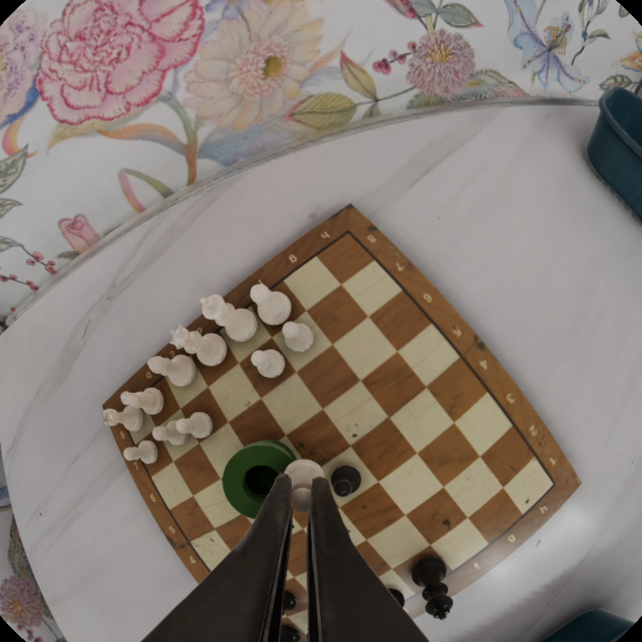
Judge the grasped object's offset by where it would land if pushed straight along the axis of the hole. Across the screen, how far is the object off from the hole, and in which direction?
16.4 mm to the right
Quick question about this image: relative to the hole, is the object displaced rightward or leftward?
It's displaced rightward.
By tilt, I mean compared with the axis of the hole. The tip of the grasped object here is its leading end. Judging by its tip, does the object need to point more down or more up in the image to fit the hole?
down
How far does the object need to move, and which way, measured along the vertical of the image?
5.3 mm toward the bottom
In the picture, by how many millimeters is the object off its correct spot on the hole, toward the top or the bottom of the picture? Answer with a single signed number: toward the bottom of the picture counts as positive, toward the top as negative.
-5.3 mm
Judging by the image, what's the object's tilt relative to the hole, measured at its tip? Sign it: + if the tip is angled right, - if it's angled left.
7°
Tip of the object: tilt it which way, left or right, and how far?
7° to the left
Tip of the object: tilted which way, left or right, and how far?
7° to the right
